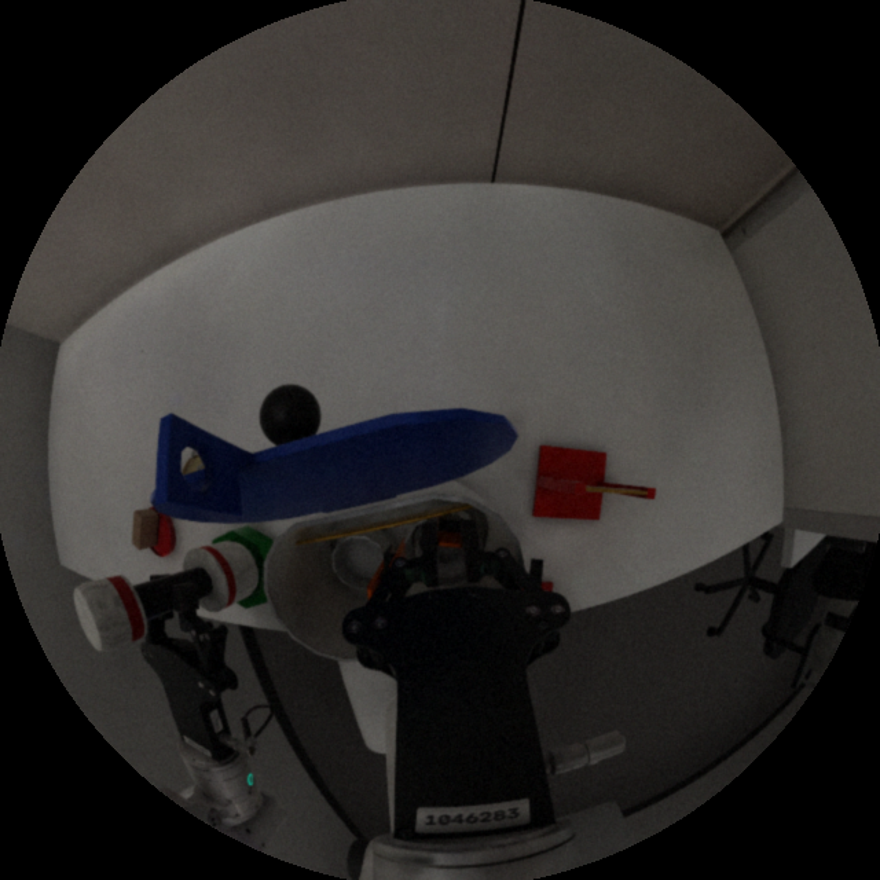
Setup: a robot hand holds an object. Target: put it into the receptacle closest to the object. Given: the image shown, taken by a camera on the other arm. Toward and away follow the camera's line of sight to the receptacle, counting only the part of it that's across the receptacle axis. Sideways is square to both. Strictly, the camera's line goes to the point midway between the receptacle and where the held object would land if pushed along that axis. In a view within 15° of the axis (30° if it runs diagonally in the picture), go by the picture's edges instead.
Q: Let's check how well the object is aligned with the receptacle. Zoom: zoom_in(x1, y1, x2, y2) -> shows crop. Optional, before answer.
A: zoom_in(70, 440, 320, 690)
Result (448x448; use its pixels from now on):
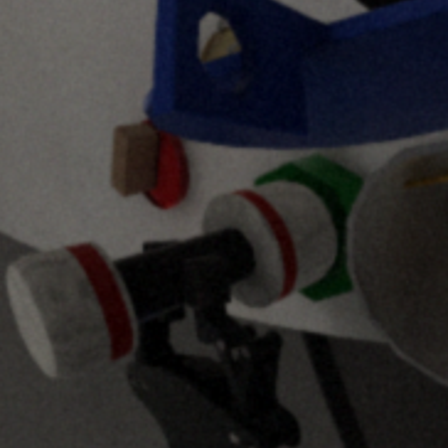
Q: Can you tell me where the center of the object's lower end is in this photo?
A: (300, 229)
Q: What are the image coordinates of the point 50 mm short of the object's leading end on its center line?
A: (232, 254)
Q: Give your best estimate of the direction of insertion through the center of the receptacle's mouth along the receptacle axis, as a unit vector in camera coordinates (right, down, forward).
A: [0.01, 0.07, 1.00]
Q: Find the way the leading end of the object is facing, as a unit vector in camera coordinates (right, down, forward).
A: [0.07, 0.11, 0.99]
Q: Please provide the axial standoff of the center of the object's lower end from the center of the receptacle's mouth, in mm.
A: 19 mm
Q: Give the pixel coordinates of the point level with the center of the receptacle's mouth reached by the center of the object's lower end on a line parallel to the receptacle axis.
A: (320, 219)
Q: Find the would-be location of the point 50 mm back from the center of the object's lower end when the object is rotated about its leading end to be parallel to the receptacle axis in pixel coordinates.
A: (237, 260)
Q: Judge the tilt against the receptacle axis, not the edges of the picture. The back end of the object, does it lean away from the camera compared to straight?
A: Yes
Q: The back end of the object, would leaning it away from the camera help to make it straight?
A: No
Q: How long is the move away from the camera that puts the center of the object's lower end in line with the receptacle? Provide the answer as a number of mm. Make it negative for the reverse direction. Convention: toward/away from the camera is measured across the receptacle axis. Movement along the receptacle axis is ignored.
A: 20
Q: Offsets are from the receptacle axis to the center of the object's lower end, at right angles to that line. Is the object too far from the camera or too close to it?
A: Too close to the camera, by 20 mm.
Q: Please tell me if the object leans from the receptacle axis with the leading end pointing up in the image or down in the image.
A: Down
